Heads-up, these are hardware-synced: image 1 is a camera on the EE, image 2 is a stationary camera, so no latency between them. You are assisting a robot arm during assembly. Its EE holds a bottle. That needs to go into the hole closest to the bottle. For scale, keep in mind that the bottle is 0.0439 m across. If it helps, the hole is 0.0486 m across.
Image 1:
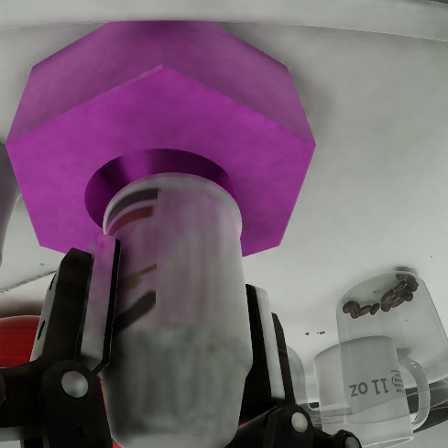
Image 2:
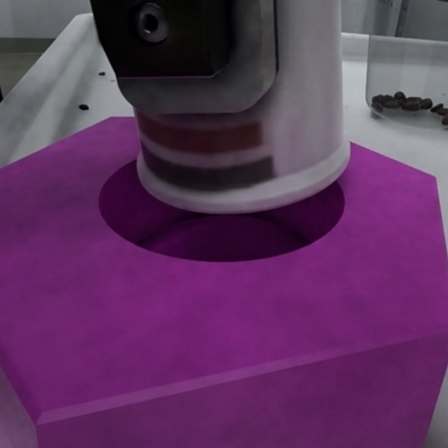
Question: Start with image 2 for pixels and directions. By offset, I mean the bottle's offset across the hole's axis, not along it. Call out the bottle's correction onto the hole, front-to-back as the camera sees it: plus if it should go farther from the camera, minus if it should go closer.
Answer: -5 mm

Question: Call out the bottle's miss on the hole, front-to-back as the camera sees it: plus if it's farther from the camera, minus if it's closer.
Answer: +5 mm

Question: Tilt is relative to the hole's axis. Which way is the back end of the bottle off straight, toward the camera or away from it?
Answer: Toward the camera, by 3°.

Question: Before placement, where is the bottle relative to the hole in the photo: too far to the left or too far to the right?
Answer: It's too far to the right.

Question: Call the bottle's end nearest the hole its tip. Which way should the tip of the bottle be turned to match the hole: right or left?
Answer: Left

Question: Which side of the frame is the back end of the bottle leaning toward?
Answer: Left

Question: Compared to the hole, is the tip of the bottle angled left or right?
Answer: Right.
